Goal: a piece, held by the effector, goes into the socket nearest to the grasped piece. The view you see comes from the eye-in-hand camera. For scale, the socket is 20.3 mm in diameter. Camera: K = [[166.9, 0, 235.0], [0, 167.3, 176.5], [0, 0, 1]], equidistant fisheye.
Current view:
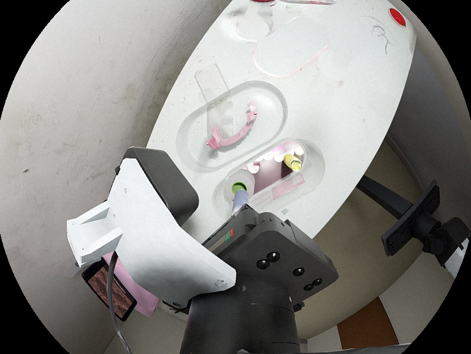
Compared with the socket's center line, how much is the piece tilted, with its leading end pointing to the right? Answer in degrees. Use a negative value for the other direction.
-4
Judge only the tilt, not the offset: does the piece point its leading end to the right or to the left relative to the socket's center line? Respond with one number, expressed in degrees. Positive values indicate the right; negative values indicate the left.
-4
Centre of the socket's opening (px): [239, 189]
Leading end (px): [241, 194]
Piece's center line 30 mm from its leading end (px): [240, 204]
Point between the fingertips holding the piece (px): [242, 213]
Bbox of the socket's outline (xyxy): [231, 182, 246, 196]
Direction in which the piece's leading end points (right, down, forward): [0.08, -0.29, 0.95]
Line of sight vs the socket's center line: 22°
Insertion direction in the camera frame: [0.15, -0.28, 0.95]
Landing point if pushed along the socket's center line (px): [243, 190]
